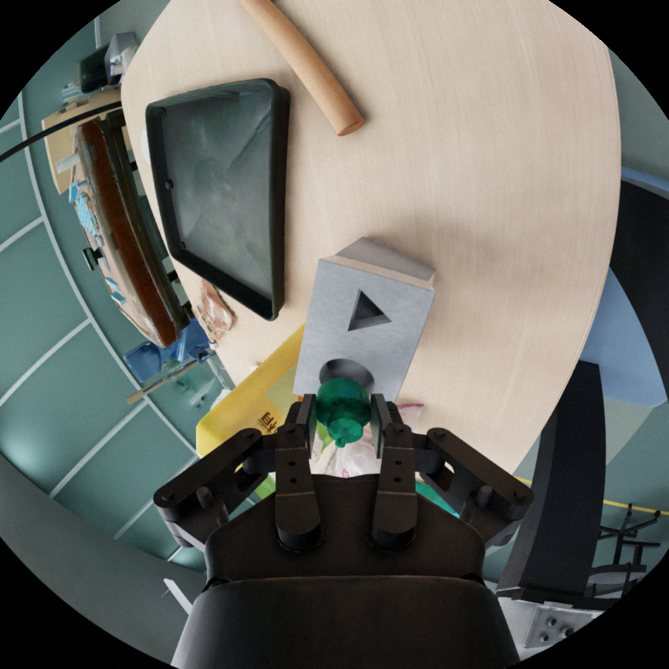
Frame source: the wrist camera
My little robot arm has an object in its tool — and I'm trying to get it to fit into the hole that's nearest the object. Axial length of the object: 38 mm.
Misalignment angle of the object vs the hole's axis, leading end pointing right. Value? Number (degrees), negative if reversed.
-11.7

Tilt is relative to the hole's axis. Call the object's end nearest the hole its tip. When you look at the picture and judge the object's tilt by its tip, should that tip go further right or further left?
The tip should go further right.

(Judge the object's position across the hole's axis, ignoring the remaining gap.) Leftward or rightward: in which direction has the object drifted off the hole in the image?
Rightward

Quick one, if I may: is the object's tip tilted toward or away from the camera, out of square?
Away

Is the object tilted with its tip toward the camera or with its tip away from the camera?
It's tilted 5.7° with its tip away from the camera.

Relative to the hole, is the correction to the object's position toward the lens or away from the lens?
Toward the lens

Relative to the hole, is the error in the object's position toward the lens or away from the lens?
Away from the lens

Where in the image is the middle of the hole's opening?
[346, 381]

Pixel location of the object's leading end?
[343, 397]

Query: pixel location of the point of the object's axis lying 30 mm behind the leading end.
[344, 424]

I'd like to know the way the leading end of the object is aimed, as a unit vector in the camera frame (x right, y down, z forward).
[-0.01, -0.31, 0.95]

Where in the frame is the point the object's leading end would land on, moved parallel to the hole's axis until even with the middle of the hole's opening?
[346, 387]
